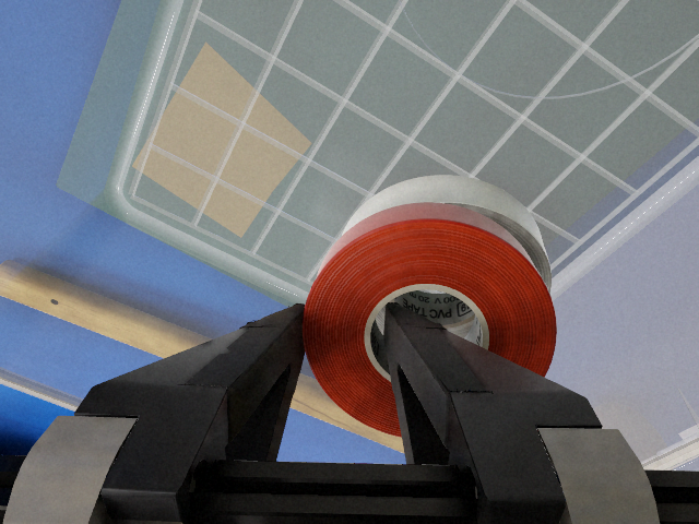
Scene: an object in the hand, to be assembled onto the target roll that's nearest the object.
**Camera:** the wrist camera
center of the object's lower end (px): (424, 311)
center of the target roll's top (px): (439, 292)
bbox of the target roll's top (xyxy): [333, 203, 552, 362]
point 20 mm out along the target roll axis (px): (441, 336)
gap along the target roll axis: 12.3 mm
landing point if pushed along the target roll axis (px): (423, 285)

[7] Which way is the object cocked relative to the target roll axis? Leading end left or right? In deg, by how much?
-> 1° left

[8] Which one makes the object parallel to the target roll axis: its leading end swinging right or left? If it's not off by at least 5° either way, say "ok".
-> ok

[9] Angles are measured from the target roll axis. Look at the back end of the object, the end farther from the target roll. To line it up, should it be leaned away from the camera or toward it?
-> Away

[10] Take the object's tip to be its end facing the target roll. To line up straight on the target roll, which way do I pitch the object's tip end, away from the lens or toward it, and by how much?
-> Toward the lens, 18°

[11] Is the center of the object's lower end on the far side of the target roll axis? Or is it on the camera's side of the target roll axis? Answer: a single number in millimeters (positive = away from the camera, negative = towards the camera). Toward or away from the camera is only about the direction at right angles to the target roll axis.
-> -3.5

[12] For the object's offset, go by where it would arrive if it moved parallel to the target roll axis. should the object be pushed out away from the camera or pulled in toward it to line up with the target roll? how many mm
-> pushed out away from the camera, 3.5 mm
